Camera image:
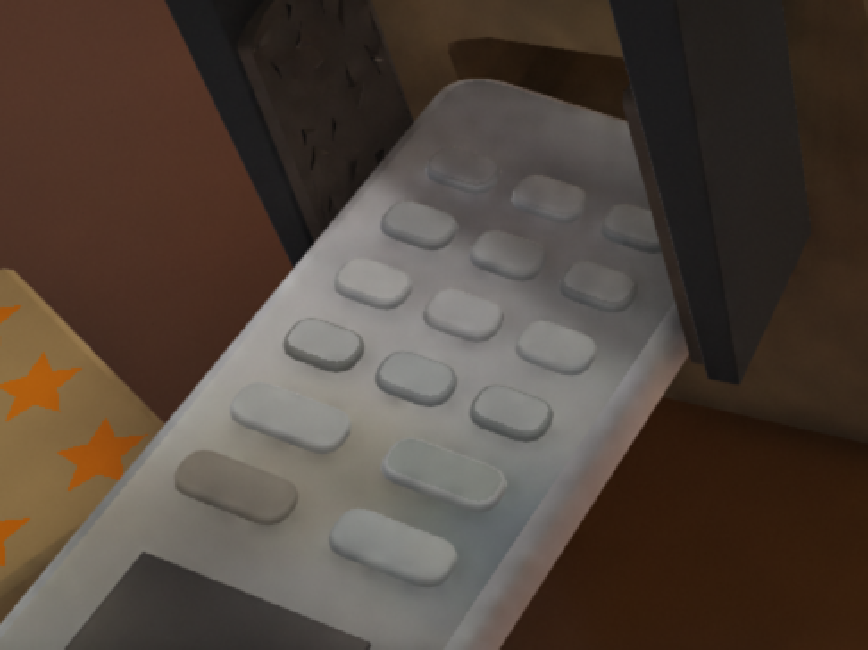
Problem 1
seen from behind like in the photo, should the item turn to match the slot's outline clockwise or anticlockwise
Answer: anticlockwise
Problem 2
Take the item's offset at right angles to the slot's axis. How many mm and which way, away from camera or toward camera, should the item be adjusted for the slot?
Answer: 3.6 mm toward the camera.
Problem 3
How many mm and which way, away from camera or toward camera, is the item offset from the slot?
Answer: 3.6 mm away from the camera.
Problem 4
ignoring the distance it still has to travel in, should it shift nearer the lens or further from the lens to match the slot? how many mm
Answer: nearer the lens, 3.6 mm
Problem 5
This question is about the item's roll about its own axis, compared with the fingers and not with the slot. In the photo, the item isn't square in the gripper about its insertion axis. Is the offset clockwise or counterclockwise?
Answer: Clockwise
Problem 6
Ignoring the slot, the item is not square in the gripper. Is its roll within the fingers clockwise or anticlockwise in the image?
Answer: Clockwise
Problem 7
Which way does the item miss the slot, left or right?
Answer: right
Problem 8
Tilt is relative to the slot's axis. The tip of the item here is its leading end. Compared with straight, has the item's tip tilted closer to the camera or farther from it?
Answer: Farther from the camera.
